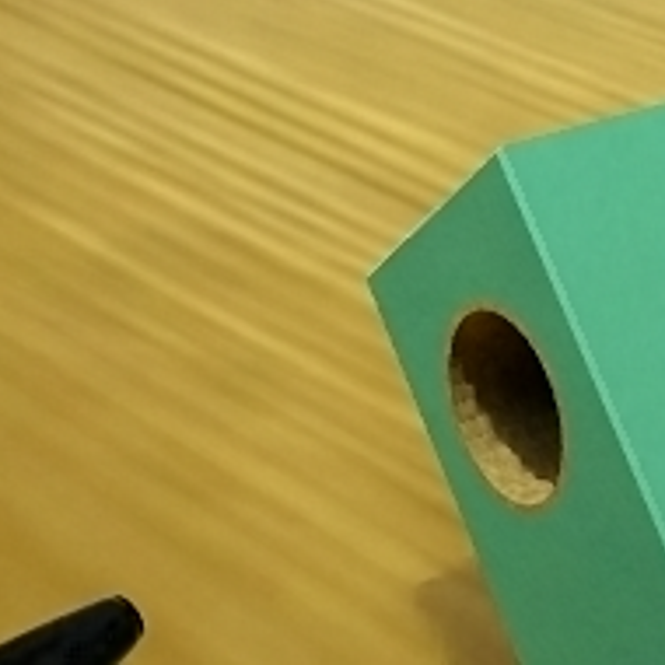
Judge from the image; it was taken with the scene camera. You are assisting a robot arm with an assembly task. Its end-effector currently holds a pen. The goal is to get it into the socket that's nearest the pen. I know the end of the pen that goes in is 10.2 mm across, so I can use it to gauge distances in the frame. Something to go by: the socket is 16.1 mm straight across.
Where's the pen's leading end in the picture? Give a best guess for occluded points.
(133, 612)

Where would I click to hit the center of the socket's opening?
(503, 407)

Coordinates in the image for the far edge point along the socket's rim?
(458, 424)

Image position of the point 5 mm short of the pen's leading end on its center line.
(74, 654)

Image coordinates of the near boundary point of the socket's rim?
(552, 388)

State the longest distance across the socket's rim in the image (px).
202 px

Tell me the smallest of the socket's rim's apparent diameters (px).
100 px

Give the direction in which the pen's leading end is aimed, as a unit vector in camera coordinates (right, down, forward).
[0.58, -0.35, 0.73]

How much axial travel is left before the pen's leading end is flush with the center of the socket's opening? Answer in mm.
33.0 mm

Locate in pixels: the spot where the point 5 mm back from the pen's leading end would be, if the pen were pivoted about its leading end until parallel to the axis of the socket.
(63, 639)

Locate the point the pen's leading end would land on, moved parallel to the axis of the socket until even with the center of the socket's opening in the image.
(526, 462)

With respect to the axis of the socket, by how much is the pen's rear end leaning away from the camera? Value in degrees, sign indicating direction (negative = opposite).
-7

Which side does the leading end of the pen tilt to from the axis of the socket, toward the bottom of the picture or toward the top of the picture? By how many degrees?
Up, 14 degrees

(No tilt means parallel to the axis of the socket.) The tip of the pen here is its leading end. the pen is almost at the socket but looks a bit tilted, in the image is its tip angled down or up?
its tip is angled up.

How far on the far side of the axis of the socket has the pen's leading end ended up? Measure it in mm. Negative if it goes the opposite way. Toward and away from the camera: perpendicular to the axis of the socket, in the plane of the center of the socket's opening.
-0.7
